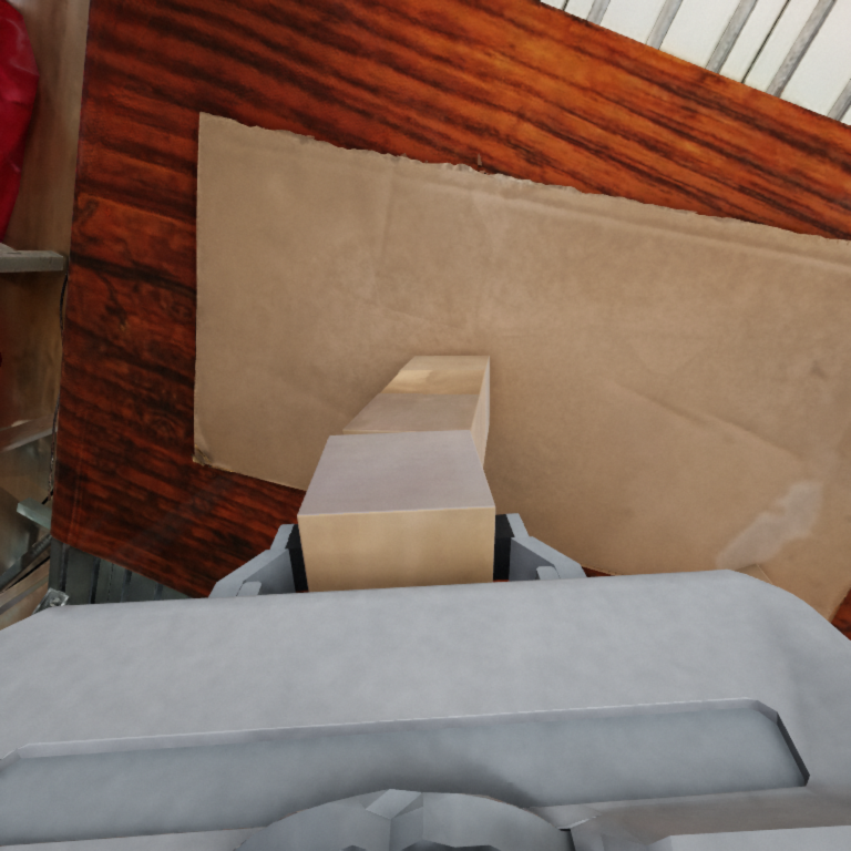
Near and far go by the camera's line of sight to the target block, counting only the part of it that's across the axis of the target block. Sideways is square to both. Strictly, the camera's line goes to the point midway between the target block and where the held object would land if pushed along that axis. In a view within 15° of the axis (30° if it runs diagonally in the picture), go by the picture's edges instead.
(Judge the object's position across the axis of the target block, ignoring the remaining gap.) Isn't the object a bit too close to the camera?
Yes
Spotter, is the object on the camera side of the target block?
Yes
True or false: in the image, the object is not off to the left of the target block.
False
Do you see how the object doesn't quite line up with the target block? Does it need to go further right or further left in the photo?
It needs to go further right.
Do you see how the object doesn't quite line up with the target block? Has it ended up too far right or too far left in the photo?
It's ended up too far left.
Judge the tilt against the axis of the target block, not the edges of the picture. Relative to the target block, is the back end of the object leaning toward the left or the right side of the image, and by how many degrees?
Toward the right side, 12 degrees
